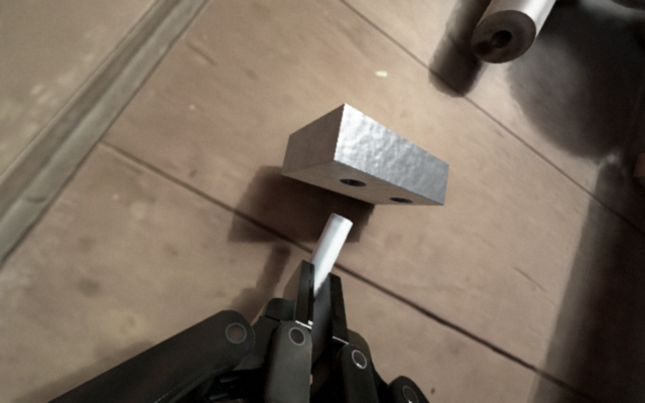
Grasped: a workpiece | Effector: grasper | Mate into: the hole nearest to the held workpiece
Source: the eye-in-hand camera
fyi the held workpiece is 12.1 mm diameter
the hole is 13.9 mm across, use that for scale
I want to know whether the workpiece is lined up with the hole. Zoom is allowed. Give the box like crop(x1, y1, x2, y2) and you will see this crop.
crop(250, 150, 430, 330)
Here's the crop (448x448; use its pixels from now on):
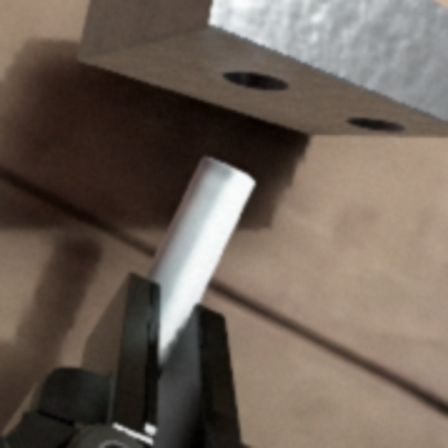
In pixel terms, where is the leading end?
(229,168)
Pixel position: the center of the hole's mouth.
(255,81)
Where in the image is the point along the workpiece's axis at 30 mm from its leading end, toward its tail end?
(167,299)
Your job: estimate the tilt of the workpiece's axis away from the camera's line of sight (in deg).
85.4 deg
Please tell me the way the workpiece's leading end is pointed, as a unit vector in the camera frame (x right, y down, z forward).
[0.44, -0.89, 0.11]
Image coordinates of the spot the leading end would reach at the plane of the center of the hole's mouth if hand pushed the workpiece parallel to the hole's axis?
(245,84)
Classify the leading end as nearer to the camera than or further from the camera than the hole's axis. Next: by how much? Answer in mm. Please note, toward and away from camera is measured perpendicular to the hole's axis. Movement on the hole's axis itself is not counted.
Hard to tell from this view: somewhere between 2.0 mm nearer and 9.0 mm further. A closer look or another angle would help.
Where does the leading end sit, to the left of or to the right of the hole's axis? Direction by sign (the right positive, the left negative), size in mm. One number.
-2.1
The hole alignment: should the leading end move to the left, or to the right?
Right
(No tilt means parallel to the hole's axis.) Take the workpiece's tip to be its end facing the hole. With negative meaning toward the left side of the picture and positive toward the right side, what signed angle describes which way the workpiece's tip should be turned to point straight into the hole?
-14.7°
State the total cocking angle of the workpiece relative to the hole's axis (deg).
14.7 deg
